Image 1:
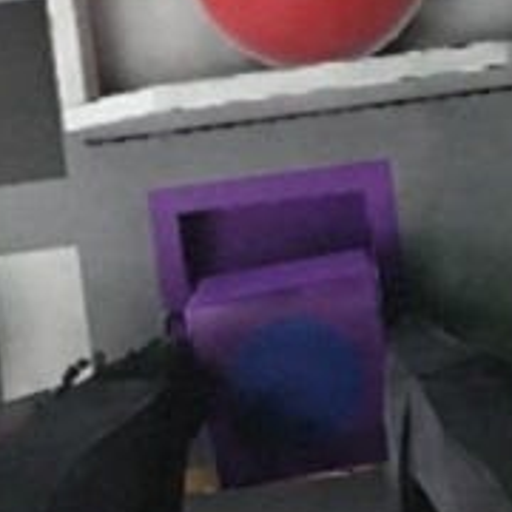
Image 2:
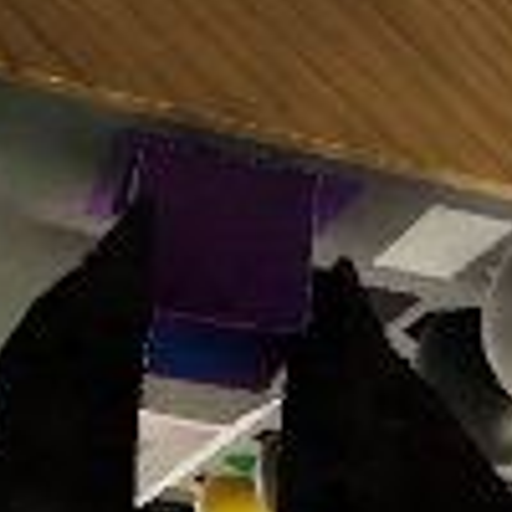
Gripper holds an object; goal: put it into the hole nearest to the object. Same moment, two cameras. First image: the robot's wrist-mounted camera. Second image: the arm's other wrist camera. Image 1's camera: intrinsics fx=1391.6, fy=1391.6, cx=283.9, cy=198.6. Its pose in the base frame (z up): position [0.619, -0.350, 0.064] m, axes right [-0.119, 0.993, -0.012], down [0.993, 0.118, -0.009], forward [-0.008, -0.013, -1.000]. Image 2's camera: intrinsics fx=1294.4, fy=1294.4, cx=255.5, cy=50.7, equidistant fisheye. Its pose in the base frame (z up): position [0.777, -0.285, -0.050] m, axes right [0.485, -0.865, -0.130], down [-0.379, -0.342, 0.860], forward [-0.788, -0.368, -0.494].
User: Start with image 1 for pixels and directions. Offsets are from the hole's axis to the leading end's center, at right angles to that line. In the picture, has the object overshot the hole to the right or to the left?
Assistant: It has overshot to the right.

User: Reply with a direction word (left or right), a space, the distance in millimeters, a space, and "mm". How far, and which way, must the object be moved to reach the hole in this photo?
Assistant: left 2.0 mm

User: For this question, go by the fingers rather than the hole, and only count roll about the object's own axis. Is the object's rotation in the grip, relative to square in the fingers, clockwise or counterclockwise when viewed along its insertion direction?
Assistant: Counterclockwise

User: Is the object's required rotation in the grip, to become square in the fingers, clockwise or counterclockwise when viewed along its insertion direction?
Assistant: Clockwise

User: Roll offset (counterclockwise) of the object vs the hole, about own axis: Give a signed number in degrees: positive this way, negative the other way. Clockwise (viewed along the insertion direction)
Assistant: 4.3

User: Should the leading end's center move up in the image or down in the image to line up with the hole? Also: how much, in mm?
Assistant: 6.3 mm up

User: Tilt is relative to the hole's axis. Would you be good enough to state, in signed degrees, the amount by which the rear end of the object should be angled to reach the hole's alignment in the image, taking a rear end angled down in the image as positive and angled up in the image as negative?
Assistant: -5.4°

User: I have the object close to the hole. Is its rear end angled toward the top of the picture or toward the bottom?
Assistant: Bottom
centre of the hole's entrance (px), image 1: (283, 296)
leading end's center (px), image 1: (298, 346)
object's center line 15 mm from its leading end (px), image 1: (297, 370)
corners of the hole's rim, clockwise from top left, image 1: (176, 212), (369, 190), (391, 380), (197, 402)
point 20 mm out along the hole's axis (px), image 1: (281, 307)
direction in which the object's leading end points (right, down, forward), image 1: [0.02, -0.09, 1.00]
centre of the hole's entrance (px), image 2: (215, 200)
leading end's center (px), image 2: (216, 195)
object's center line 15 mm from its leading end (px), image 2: (203, 301)
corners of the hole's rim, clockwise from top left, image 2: (141, 142), (335, 188), (278, 250), (107, 210)
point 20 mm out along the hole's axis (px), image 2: (193, 342)
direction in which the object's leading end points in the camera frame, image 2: [0.09, -0.82, 0.57]
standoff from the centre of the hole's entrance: 2.0 mm
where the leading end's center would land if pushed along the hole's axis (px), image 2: (218, 181)
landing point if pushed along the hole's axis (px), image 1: (298, 344)
